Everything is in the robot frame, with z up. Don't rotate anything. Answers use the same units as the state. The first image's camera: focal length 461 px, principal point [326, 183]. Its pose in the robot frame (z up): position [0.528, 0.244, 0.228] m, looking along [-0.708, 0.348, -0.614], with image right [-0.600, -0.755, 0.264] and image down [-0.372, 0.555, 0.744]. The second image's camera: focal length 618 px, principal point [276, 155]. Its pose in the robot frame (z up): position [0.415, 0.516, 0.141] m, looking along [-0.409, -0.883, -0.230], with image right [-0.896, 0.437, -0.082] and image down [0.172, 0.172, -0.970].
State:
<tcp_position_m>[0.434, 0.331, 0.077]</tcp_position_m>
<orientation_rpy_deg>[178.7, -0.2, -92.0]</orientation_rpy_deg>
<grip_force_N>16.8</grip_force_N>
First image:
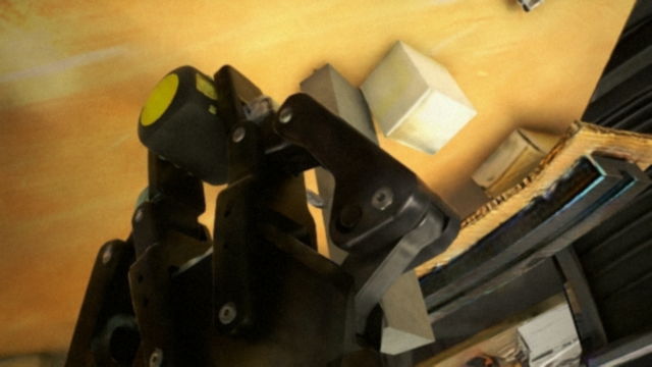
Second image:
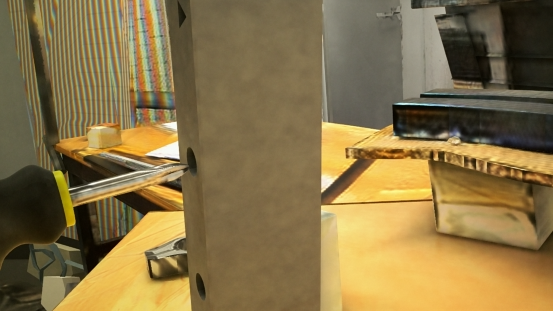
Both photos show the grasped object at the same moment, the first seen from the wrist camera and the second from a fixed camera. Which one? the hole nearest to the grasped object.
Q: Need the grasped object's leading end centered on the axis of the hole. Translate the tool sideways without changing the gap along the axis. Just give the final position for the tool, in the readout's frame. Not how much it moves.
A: [0.434, 0.326, 0.077]
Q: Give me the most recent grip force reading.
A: 16.8 N
